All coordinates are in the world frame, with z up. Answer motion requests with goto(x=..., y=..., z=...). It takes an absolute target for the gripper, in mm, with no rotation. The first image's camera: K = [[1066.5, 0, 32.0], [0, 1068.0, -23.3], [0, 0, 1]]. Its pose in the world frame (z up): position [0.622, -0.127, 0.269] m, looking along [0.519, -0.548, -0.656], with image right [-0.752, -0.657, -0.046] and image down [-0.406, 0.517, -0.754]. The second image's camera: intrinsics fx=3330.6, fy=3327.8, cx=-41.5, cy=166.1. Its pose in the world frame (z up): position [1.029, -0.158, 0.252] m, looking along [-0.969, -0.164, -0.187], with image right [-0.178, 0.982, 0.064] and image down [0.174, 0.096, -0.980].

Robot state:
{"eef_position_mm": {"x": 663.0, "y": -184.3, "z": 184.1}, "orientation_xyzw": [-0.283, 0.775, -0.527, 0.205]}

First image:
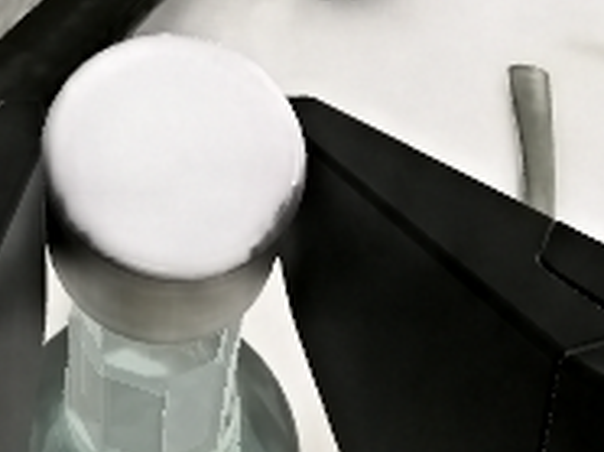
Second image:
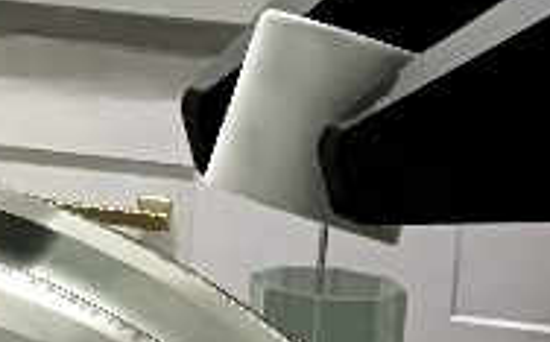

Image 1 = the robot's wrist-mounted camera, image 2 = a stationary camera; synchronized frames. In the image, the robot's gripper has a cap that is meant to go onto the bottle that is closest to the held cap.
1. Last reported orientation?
[-0.283, 0.775, -0.527, 0.205]

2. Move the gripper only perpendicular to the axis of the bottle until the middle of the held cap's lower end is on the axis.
goto(x=660.4, y=-180.5, z=184.1)

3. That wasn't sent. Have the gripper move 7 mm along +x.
goto(x=670.0, y=-184.3, z=184.1)
